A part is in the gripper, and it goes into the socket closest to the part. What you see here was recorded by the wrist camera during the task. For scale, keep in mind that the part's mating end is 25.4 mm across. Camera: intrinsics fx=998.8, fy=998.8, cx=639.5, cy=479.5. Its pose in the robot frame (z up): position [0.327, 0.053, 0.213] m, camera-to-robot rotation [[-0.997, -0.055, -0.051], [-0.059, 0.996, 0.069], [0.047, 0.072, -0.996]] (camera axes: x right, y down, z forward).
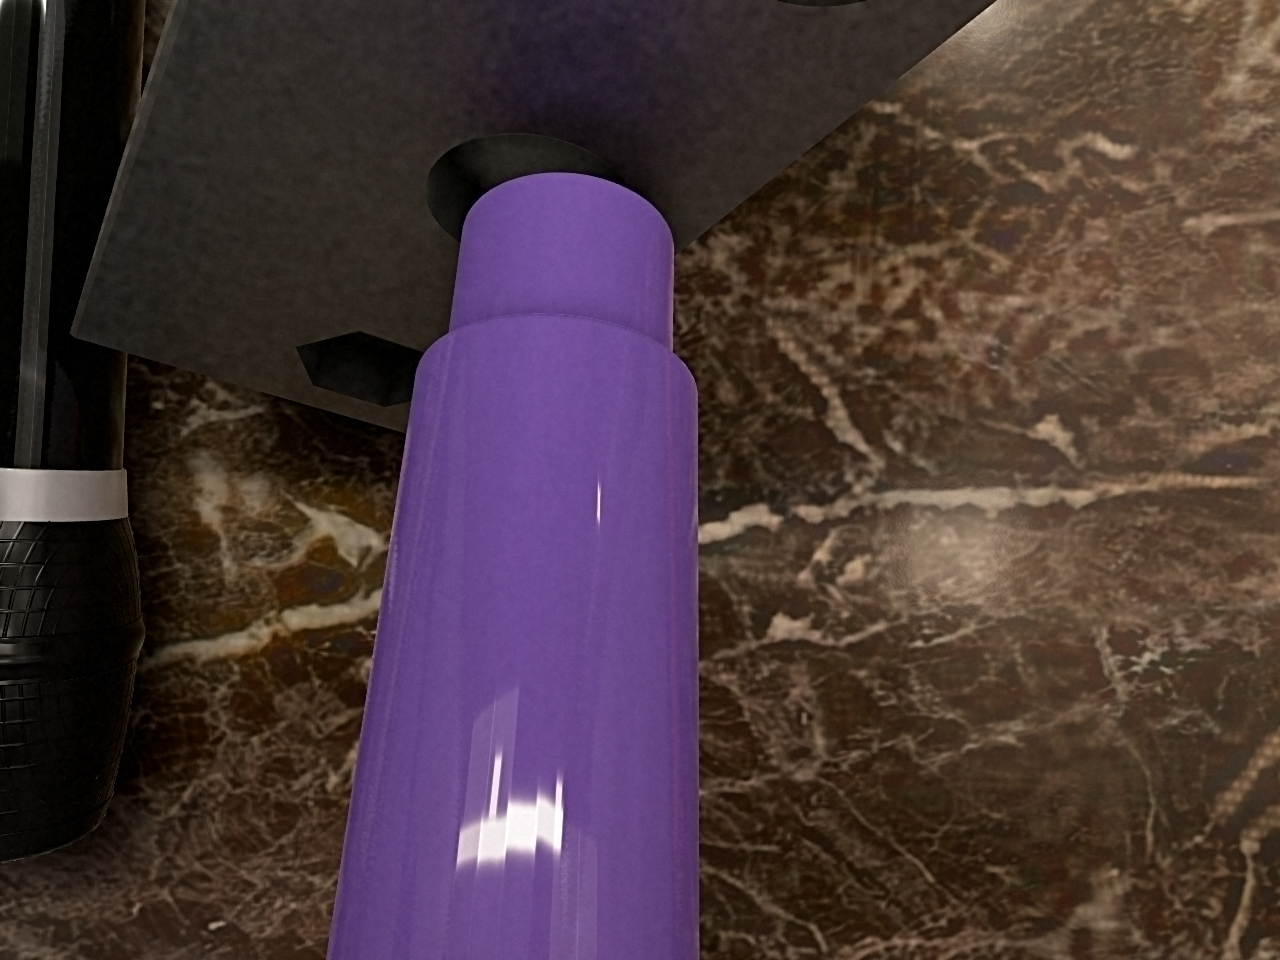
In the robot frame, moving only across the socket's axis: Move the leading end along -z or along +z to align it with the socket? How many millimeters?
-z, 3 mm
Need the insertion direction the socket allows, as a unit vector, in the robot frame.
[0.00, -0.89, -0.45]
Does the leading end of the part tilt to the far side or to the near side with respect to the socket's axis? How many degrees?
0°
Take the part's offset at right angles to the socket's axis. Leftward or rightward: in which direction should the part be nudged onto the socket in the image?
Leftward
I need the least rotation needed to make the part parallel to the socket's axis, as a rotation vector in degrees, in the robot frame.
[0, 0, 0]
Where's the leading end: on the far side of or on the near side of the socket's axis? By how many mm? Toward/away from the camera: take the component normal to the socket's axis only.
near side, 4 mm
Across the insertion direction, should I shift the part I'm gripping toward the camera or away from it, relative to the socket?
I should shift it away from the camera.
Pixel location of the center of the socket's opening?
(530, 206)
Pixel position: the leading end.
(569, 238)
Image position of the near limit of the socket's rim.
(534, 133)
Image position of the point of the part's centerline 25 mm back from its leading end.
(555, 424)
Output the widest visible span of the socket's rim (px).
210 px
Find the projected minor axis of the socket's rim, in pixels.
131 px
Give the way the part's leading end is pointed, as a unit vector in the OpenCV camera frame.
[0.03, -0.92, 0.40]
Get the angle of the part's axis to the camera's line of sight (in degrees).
53°
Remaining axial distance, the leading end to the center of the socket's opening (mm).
7 mm
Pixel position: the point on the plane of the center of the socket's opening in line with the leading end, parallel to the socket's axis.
(572, 192)
